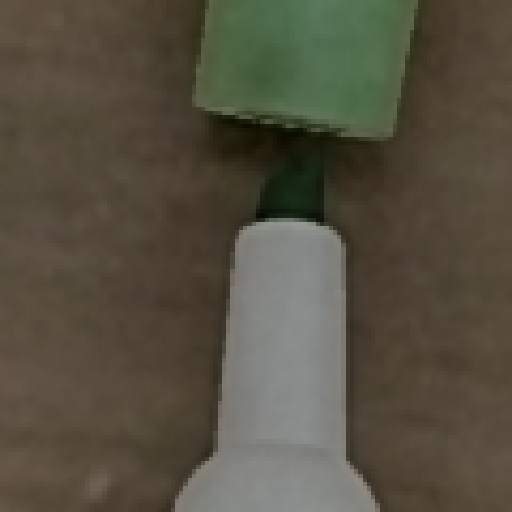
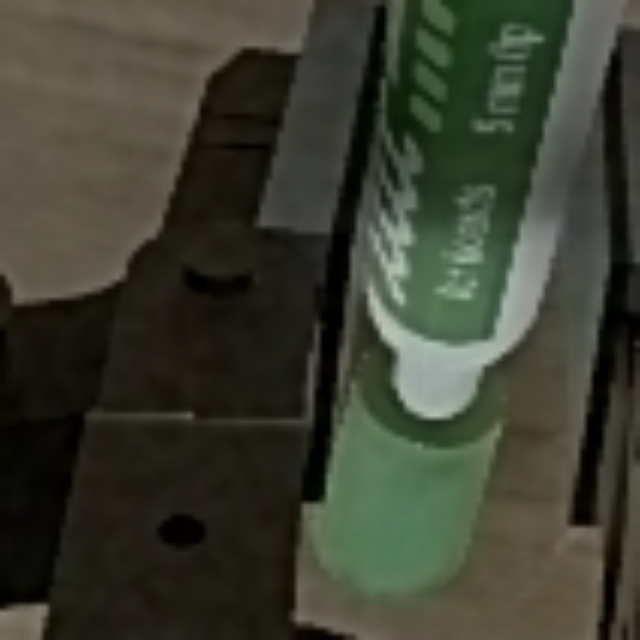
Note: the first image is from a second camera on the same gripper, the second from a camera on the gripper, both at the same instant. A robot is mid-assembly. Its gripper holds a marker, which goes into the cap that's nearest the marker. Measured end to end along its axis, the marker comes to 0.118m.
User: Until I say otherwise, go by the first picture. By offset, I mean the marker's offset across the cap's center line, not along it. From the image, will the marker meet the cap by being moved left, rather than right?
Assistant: Yes
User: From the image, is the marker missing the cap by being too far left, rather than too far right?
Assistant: No
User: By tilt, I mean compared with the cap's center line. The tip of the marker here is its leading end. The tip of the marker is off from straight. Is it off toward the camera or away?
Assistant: away
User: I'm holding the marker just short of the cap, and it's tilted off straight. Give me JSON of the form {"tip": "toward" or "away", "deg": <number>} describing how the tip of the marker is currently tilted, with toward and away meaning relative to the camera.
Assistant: {"tip": "away", "deg": 20}
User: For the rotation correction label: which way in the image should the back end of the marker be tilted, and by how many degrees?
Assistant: Left, 6°
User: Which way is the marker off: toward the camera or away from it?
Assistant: Toward the camera, 5 mm.
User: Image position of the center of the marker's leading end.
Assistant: (304,151)
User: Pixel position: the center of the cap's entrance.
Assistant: (292,121)
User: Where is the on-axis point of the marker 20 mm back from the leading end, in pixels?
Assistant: (293,416)
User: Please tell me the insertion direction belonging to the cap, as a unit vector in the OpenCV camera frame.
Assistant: [0.17, -0.97, 0.20]
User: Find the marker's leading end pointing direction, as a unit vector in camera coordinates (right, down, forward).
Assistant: [0.05, -0.85, 0.53]
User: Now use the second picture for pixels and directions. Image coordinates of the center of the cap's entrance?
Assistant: (432,386)
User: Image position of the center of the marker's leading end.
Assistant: (422,410)
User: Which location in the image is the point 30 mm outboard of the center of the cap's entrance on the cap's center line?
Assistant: (496,174)
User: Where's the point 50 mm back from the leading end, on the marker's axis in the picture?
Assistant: (462,186)
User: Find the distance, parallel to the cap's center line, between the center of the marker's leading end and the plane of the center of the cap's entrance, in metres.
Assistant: 0.002 m
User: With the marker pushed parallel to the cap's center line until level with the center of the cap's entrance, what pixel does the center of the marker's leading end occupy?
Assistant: (418,425)
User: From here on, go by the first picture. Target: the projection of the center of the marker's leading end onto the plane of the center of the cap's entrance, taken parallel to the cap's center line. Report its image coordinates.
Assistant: (309,121)
